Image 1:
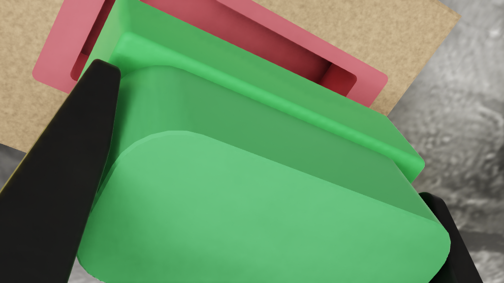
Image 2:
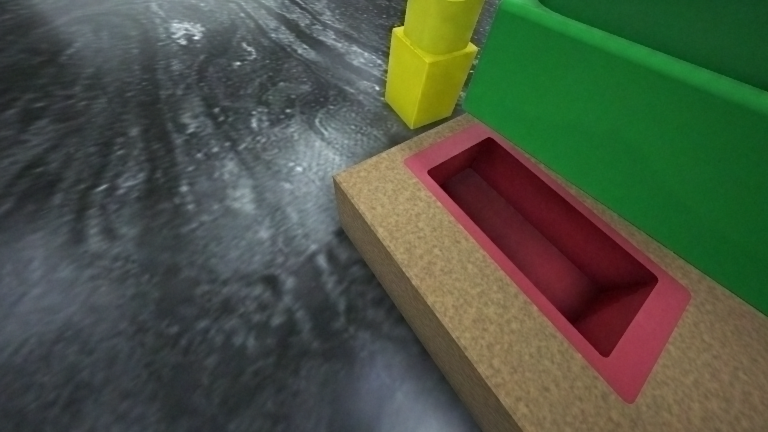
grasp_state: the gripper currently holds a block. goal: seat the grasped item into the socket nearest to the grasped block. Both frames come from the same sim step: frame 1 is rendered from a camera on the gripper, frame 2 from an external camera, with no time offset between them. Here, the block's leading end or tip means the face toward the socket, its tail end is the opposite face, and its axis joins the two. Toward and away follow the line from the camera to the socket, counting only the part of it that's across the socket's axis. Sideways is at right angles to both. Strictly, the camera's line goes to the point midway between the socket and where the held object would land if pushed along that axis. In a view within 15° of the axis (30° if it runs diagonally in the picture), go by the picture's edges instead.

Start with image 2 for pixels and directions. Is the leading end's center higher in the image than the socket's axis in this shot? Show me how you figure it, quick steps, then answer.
Leading end at (632, 163), socket at (534, 221)
Gap along the axis ≈ 27.9 mm
Pushed straight in, it lands at (535, 225)
Its miss has a component of 4.6 px down in the image
Scale that way ≈ 3.59 px/mm
Offset = 4.6 / 3.59 = 1.3 mm
So: no
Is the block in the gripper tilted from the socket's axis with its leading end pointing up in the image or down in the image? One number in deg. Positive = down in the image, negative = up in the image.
5
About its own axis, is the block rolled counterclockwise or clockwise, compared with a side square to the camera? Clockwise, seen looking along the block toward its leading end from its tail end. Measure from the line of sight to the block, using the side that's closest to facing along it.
counterclockwise
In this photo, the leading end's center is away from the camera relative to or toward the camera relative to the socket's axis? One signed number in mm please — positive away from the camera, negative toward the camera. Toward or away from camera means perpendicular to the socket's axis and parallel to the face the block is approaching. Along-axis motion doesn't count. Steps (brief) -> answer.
Image 2: leading end at (632, 163), socket at (534, 221)
Image 1: leading end at (232, 125), socket at (220, 77)
Let g be the gap along the axis, d the offset away from image 2's camera, and s the offset downward in image 2
s ≈ 1.3 mm
In image 2 it looks 19.8 mm out along the axis: 0.73 g + 0.68 d - 0.01 s = 19.8
In image 1 it looks -0.2 mm across the axis (right is positive): -0.75 d - 0.66 s = -0.2
Solving: g = 28.0 mm, d = -0.9 mm
So: -0.9
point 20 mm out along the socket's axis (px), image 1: (230, 114)
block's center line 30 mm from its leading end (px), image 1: (268, 218)
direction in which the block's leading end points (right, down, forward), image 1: [-0.23, -0.53, 0.82]
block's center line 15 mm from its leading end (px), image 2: (737, 84)
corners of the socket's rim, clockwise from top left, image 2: (425, 171), (490, 135), (660, 278), (606, 360)
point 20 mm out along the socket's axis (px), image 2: (593, 181)
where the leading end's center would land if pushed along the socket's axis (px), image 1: (217, 72)
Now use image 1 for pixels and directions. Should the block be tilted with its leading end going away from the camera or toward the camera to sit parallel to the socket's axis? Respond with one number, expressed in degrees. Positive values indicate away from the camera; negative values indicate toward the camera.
3
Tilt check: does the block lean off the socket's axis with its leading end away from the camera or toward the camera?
toward
